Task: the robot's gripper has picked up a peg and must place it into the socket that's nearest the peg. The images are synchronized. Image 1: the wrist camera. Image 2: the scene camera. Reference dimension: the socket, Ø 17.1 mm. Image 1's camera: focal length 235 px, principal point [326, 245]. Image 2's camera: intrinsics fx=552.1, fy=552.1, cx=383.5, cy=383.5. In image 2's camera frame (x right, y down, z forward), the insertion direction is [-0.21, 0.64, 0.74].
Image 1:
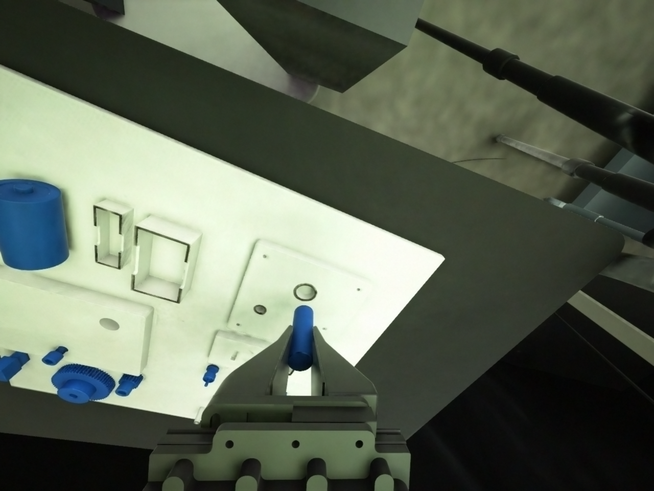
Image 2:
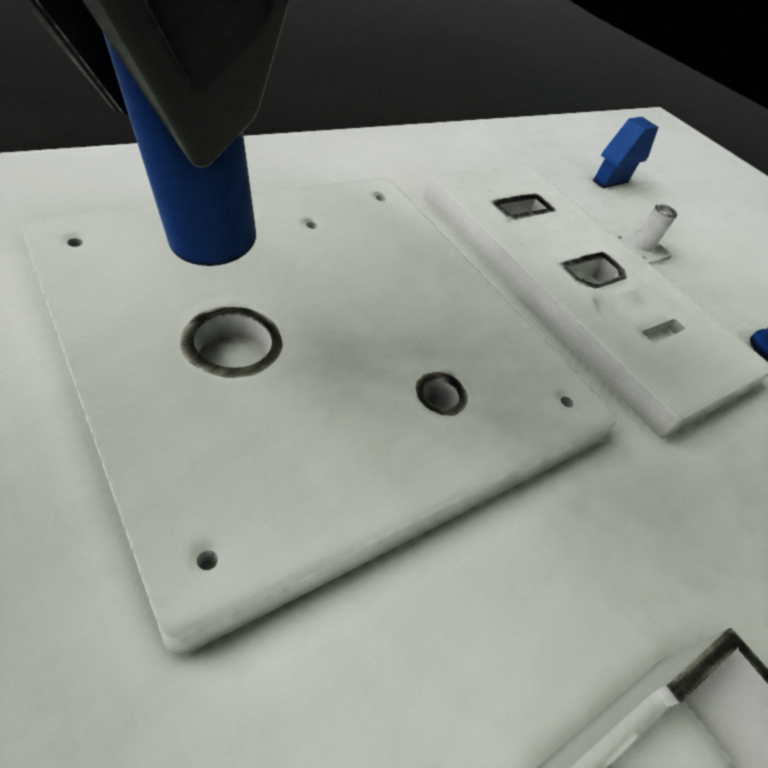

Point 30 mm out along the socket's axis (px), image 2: [234, 227]
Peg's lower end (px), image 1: [303, 313]
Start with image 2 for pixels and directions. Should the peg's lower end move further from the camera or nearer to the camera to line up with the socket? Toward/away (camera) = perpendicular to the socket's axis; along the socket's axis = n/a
Further
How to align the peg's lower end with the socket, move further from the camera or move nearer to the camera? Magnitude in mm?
Further, 2.8 mm
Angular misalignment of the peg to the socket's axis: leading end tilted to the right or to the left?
Right
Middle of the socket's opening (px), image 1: [305, 292]
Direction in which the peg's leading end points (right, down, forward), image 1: [-0.05, -0.35, 0.94]
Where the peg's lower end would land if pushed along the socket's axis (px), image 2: [215, 348]
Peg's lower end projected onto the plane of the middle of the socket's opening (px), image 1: [305, 288]
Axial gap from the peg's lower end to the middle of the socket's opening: 29.6 mm
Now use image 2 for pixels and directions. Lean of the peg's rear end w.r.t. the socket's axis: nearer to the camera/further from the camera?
Nearer
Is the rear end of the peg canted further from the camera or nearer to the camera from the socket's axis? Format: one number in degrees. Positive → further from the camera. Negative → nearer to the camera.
-6.1
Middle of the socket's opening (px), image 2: [233, 339]
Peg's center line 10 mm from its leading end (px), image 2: [203, 191]
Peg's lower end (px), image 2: [213, 237]
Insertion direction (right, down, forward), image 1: [-0.02, -0.50, 0.86]
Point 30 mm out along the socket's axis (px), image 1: [303, 317]
